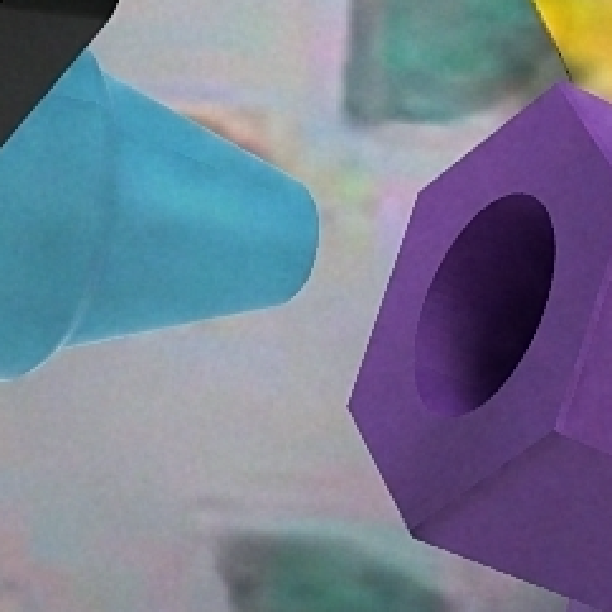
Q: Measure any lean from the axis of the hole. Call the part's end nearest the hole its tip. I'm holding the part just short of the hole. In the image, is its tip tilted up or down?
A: Up
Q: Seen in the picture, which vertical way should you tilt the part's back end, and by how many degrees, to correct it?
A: Up, 12.7°
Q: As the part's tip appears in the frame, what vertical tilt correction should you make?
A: Tip tilted down
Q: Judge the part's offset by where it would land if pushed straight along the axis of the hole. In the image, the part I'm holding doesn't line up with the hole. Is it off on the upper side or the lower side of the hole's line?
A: lower
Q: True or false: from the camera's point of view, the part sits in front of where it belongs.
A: True
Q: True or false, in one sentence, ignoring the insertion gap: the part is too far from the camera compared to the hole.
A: False, it is not too far from the camera.
